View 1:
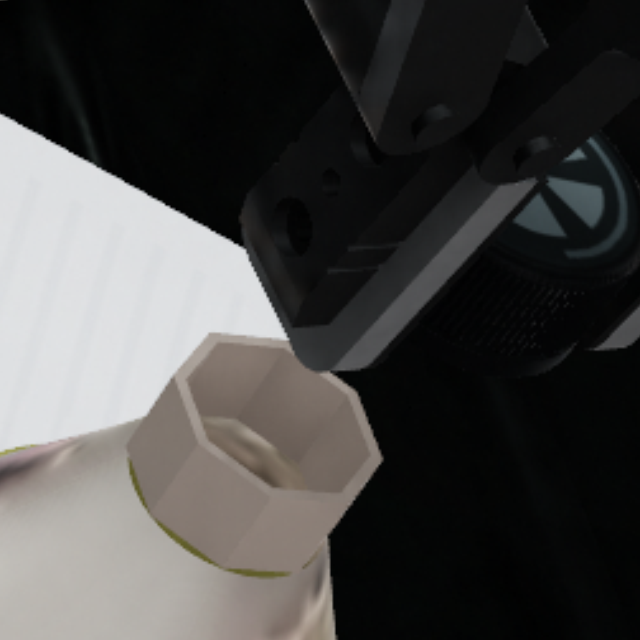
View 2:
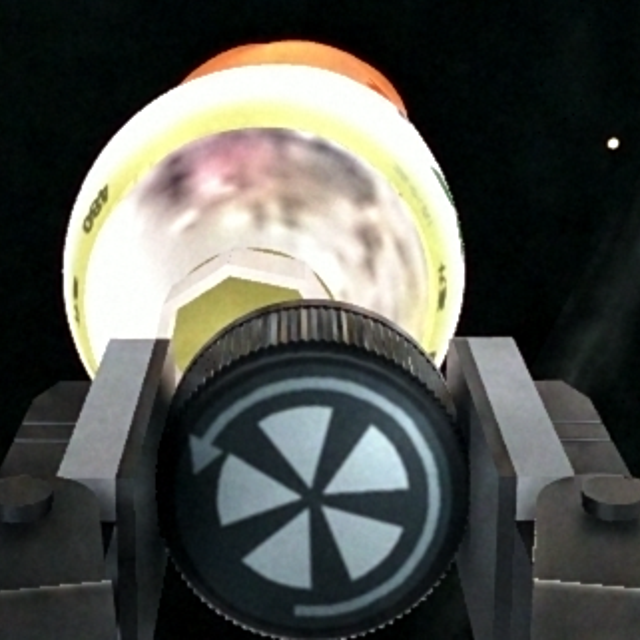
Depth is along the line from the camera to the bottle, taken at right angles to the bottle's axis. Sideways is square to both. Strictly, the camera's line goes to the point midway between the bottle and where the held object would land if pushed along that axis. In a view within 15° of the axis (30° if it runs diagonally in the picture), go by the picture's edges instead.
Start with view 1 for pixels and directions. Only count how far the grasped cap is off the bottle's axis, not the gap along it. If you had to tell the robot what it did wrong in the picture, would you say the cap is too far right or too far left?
I'd say it's too far right.

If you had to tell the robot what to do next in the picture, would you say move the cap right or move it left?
I'd say move it left.

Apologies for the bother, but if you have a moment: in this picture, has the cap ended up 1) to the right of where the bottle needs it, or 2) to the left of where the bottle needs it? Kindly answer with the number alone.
1

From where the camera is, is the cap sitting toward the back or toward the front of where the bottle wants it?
back

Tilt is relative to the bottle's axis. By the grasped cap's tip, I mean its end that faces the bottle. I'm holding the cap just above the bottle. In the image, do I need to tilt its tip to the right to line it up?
Yes
